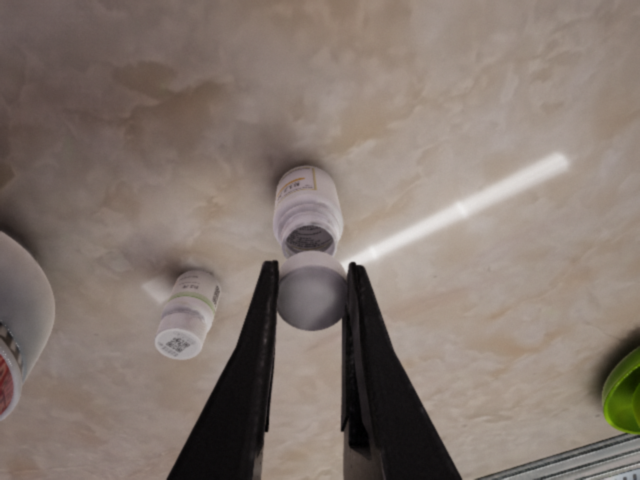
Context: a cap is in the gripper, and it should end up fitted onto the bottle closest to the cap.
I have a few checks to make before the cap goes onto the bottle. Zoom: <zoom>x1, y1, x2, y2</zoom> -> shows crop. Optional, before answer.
<zoom>230, 200, 370, 340</zoom>
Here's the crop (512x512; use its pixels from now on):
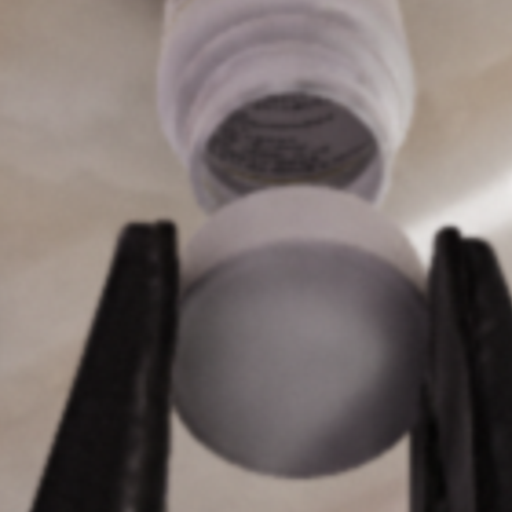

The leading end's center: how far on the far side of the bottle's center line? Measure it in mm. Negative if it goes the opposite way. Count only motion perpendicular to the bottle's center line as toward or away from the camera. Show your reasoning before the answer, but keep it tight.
Leading end at (298, 303), bottle at (291, 172)
Gap along the axis ≈ 18.2 mm
Pushed straight on, it lands at (292, 209)
Its miss has a component of 36.5 px further from the camera
Scale that way ≈ 6.85 px/mm
Offset = 36.5 / 6.85 = 5.3 mm
Answer: 5.3

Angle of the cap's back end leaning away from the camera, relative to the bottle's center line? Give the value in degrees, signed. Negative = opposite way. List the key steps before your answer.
If it were straight, the cap would be seen about 39° from end-on
It's seen about 29° from end-on
Its back end leans 39 - 29 = 10° nearer to the camera, so its leading end points further from the camera
Answer: -10
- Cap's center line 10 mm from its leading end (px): (301, 351)
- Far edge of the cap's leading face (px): (305, 414)
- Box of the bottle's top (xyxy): [188, 83, 392, 253]
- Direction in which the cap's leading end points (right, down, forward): [-0.05, -0.37, 0.93]
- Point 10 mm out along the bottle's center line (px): (294, 221)
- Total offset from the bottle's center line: 5.3 mm
